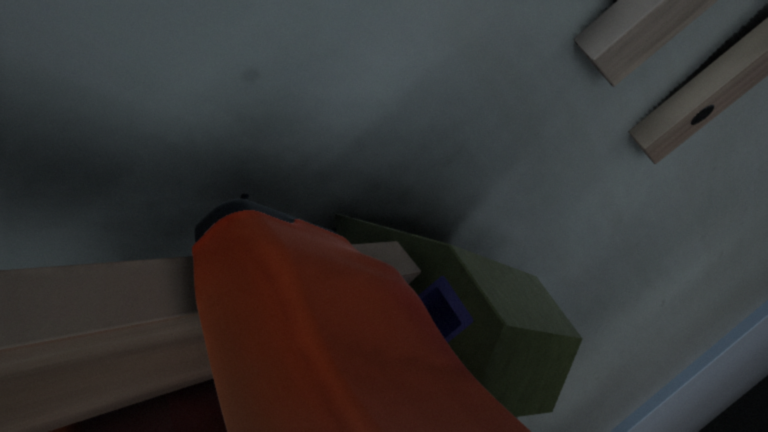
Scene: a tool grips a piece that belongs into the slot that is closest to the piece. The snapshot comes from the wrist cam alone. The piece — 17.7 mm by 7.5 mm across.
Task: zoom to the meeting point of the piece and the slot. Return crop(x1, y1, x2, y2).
crop(210, 90, 550, 430)
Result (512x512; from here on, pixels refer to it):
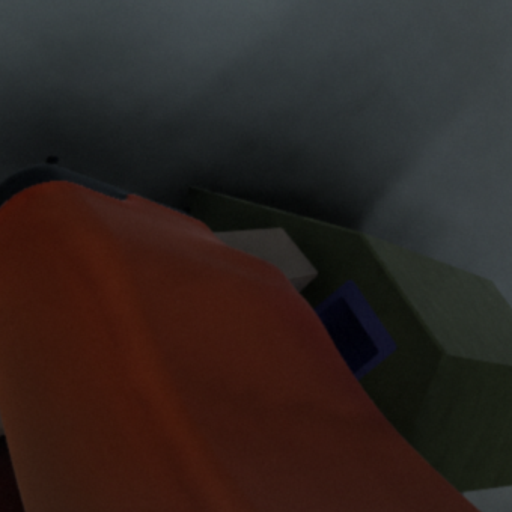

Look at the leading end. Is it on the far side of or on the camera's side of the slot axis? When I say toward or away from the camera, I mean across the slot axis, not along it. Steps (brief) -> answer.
Leading end at [250, 297], slot at [302, 371]
Gap along the axis ≈ 4.0 mm
Pushed straight in, it lands at [266, 300]
Its miss has a component of 46.5 px away from the camera
Scale that way ≈ 7.23 px/mm
Offset = 46.5 / 7.23 = 6.4 mm
Answer: far side

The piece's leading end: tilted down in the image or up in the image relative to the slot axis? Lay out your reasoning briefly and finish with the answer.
Leading end at [250, 297]
10 mm back along its center line: [213, 304]
If it were straight, that would be at [206, 288]
The difference has a component of 15.5 px down in the image
At about 8.92 px/mm, that's 15.5 / 8.92 = 1.7 mm
Its back end leans asin(1.7 / 10) = 10° that way, so its leading end points up in the image
Answer: up

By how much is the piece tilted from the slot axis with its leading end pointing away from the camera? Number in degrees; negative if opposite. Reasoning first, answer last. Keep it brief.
Leading end at [250, 297]
10 mm back along its center line: [213, 304]
If it were straight, that would be at [206, 288]
The difference has a component of 8.7 px towards the camera
At about 7.49 px/mm, that's 8.7 / 7.49 = 1.2 mm
Its back end leans asin(1.2 / 10) = 7° that way, so its leading end points away from the camera
Answer: 7

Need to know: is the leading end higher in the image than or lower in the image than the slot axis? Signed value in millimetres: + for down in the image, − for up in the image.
-7.7

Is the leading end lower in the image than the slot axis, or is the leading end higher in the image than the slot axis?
higher

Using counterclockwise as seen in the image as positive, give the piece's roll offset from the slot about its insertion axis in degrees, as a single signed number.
2

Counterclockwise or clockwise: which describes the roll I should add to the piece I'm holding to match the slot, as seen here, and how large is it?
Clockwise, 2°.
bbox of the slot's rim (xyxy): [230, 295, 380, 446]
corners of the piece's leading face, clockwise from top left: [184, 319], [282, 226], [320, 273], [219, 366]
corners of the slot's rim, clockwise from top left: [230, 387], [342, 295], [380, 353], [264, 446]
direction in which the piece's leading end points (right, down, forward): [0.40, 0.00, 0.91]
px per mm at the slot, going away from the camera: 7.4
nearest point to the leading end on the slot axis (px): [287, 369]
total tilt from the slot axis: 12°
